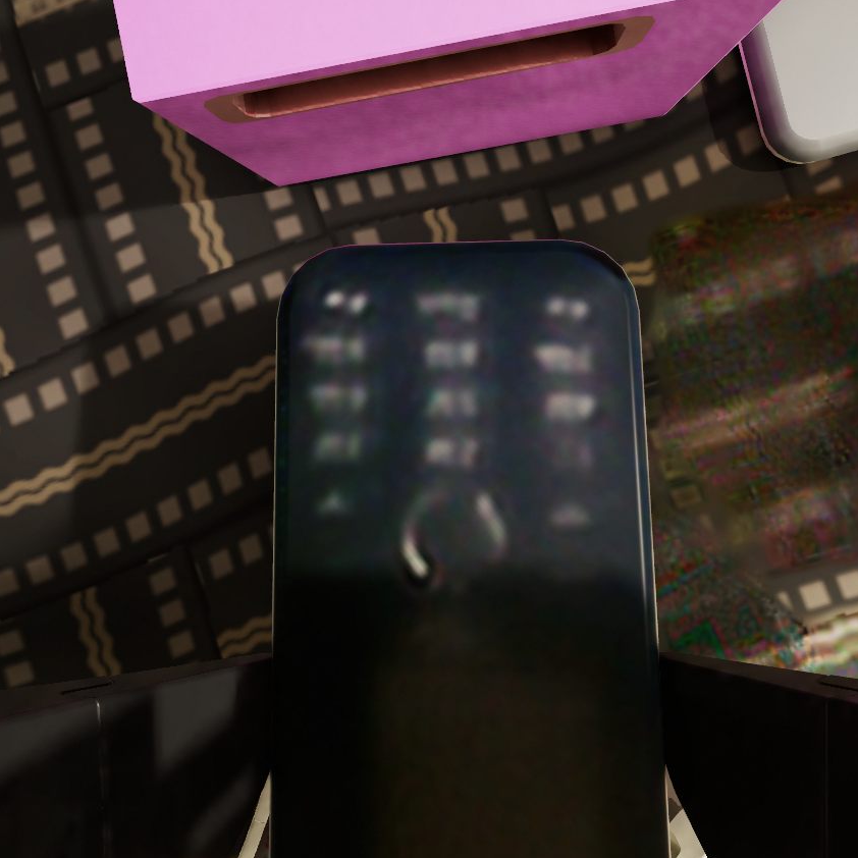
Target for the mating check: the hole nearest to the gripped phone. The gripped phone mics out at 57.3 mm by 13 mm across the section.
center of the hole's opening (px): [427, 73]
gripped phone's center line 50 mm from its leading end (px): [462, 560]
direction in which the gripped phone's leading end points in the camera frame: [-0.02, -0.99, 0.15]
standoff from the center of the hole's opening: 25.7 mm
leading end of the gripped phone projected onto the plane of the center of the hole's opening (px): [428, 91]
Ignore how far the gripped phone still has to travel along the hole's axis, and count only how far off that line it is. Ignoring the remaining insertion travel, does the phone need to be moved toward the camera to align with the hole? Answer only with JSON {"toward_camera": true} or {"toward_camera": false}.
{"toward_camera": true}
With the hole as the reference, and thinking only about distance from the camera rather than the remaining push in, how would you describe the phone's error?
Further from the camera than the target
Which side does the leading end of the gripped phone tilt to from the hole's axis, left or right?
right
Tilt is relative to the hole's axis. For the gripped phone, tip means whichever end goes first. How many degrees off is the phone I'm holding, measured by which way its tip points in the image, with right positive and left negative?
8°
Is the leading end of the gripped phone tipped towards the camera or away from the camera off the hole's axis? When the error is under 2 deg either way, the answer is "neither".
away
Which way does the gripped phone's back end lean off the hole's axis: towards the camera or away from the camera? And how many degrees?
towards, 13 deg
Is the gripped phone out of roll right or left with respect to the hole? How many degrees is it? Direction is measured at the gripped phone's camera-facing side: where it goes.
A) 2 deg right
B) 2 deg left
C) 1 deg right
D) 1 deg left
A
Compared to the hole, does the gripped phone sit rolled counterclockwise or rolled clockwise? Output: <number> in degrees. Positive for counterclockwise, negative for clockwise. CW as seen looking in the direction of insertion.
-2
